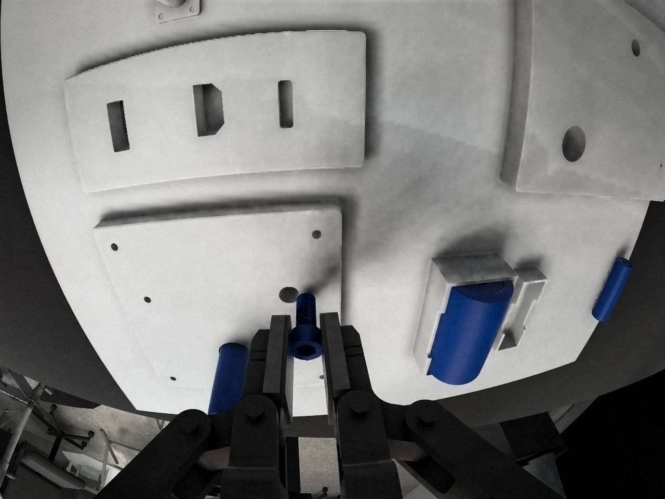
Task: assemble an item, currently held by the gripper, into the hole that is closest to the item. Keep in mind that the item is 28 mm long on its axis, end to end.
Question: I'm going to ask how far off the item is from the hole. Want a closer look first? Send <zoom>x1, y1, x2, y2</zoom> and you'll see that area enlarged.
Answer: <zoom>260, 260, 360, 360</zoom>
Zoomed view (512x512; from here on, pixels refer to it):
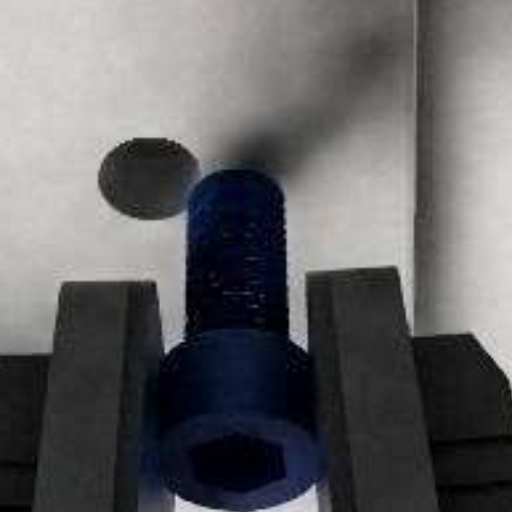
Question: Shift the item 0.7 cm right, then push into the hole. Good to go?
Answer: No. That move goes the wrong way. Tilt the item's rear end 5° closer to the camera, pivoting on its leading end. Move the item 0.7 cm left. Then slide it straight in.
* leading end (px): (236, 199)
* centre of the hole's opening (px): (150, 180)
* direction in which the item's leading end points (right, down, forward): [-0.07, -0.57, 0.82]
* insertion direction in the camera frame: [-0.10, -0.50, 0.86]
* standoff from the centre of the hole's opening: 0.3 cm
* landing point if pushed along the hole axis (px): (235, 177)
